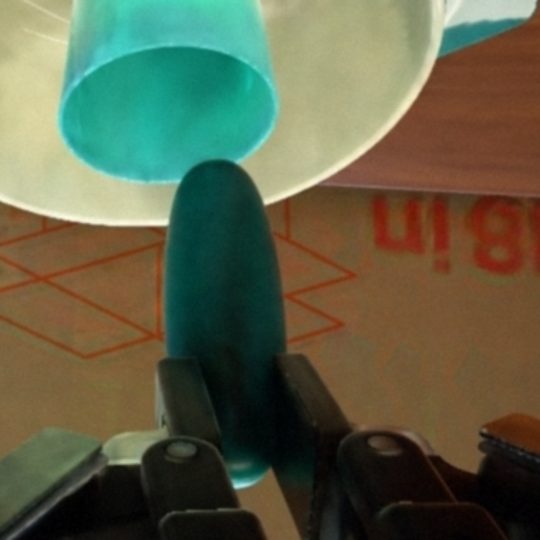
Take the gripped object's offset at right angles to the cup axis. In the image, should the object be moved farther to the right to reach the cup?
No

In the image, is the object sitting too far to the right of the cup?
Yes
